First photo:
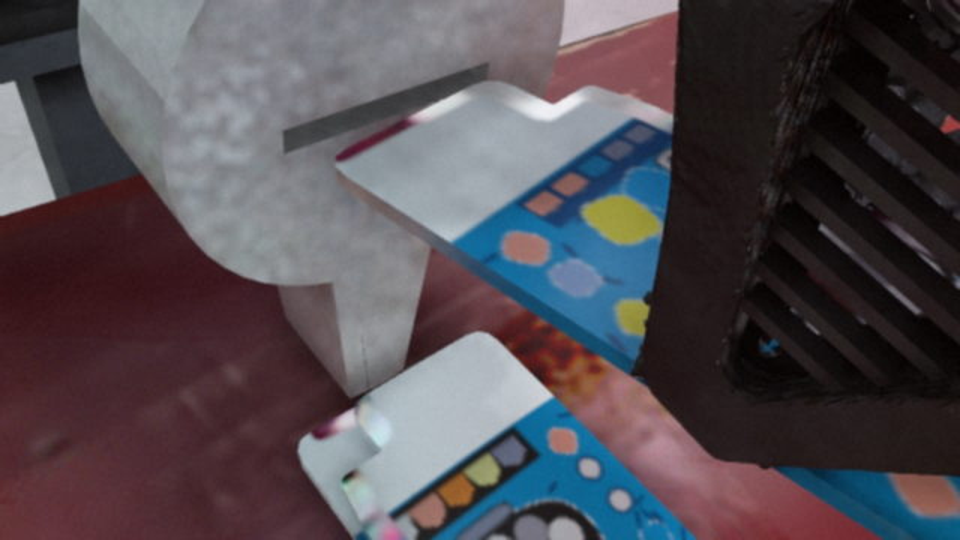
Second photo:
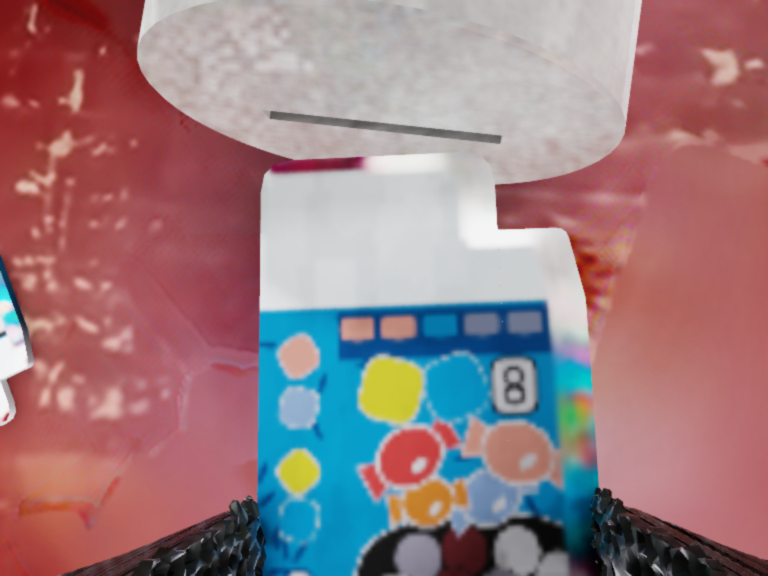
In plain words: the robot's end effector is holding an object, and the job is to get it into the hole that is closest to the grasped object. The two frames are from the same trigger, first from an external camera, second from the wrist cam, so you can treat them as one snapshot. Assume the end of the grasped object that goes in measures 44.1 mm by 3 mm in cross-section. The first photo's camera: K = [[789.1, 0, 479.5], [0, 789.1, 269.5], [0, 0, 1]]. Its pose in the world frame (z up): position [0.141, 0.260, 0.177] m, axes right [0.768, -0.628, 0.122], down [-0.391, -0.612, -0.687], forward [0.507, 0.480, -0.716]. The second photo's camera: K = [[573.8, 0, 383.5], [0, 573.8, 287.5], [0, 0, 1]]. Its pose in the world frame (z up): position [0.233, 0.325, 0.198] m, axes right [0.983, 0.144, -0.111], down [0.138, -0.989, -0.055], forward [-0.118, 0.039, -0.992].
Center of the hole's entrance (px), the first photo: (393, 104)
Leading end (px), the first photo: (413, 121)
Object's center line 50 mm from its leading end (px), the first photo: (646, 250)
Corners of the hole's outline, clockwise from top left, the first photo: (282, 130), (489, 61), (486, 82), (284, 154)
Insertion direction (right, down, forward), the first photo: [-0.63, -0.61, 0.48]
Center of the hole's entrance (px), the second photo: (380, 126)
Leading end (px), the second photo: (375, 158)
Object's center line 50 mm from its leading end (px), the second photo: (381, 425)
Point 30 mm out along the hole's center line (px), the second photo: (358, 281)
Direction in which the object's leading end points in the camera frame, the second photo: [-0.02, -0.99, 0.13]
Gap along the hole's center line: 6.3 mm
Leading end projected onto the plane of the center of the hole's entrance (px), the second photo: (379, 126)
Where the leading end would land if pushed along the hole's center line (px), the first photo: (393, 103)
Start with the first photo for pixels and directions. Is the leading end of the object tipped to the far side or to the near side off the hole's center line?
Near side
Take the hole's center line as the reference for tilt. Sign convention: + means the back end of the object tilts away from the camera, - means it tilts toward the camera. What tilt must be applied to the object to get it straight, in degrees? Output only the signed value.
-4
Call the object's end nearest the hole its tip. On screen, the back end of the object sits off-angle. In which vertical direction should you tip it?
Down
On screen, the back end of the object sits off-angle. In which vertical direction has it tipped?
Up
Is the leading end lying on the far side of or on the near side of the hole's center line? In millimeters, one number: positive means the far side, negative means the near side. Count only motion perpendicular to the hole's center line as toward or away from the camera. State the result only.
-0.3
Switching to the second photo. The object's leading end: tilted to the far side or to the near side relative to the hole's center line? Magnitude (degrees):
Far side, 6 degrees
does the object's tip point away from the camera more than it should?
yes
